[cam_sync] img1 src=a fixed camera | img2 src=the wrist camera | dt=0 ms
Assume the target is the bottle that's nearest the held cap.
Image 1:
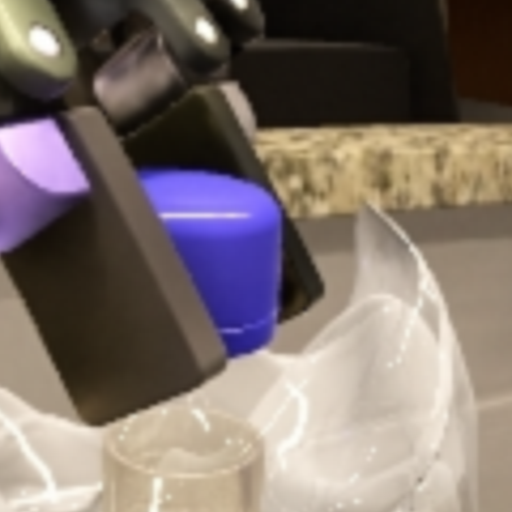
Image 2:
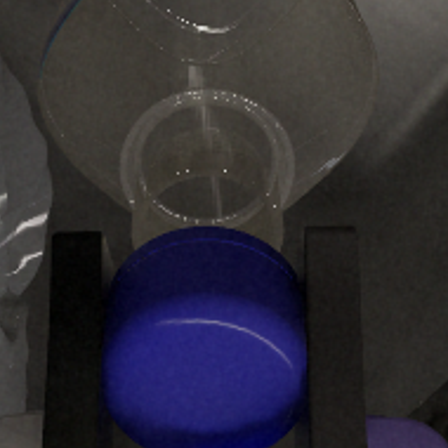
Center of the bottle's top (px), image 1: (183, 440)
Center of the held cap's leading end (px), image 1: (173, 321)
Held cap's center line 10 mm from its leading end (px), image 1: (177, 254)
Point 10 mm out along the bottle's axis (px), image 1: (184, 378)
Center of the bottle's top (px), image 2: (207, 234)
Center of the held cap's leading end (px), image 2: (205, 312)
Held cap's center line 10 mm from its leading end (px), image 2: (205, 352)
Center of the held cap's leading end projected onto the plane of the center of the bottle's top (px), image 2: (205, 245)
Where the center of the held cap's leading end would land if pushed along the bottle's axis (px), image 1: (172, 435)
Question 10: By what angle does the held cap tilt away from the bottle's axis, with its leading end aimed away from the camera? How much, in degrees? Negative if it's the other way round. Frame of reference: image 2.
+4
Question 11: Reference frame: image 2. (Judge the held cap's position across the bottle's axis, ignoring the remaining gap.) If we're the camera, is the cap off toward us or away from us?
away from us
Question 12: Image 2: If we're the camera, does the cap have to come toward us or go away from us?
toward us
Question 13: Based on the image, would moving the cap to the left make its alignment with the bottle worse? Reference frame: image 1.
Yes
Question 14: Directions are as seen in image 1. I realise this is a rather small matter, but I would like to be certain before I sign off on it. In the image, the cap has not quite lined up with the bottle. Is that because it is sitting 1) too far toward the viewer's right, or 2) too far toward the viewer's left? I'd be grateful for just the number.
2
